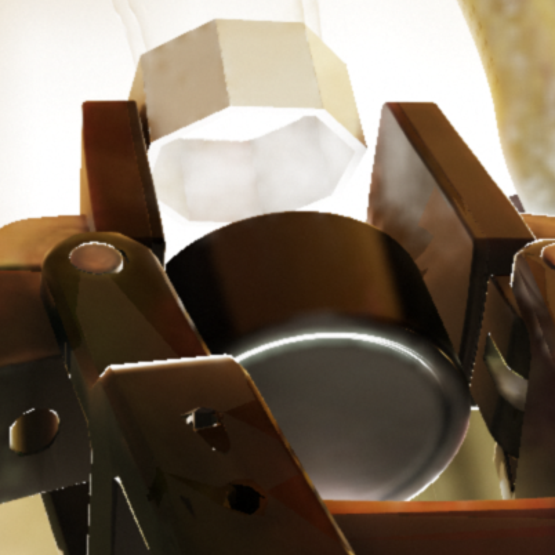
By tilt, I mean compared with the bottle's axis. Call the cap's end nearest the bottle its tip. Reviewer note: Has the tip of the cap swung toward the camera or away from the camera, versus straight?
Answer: The tip has swung 17° away from the camera.
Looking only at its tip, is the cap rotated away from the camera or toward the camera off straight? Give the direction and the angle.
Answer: Away from the camera, 17°
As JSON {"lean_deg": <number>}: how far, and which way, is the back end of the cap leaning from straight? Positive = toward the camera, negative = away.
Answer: {"lean_deg": 17}
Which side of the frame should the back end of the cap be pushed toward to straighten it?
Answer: Left
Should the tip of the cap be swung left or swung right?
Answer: It should be swung right.
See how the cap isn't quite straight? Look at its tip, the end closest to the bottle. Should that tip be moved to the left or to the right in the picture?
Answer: Right
